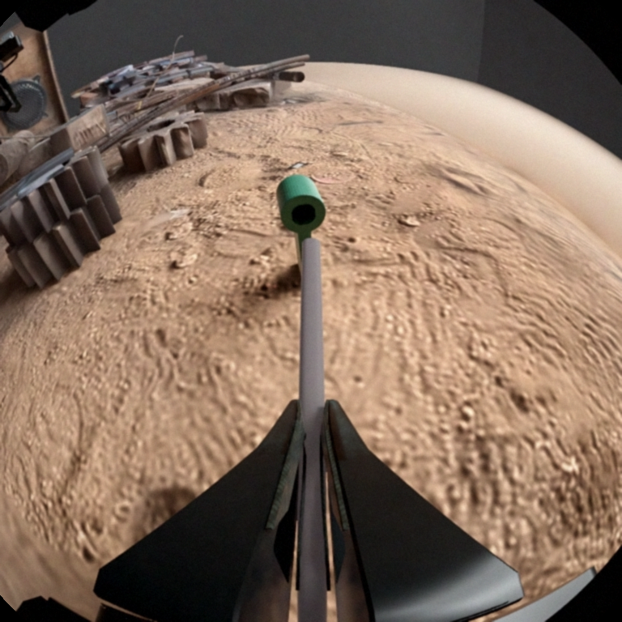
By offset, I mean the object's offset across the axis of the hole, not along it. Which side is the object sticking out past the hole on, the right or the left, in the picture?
left

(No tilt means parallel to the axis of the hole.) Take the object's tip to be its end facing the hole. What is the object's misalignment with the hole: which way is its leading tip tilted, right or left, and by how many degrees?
Right, 11.5 degrees

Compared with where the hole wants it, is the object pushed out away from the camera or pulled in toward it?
Pulled in

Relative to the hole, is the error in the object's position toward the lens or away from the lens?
Toward the lens

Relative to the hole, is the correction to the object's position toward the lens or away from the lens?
Away from the lens

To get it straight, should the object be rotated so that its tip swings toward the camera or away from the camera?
Away from the camera

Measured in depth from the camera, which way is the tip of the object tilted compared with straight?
Toward the camera
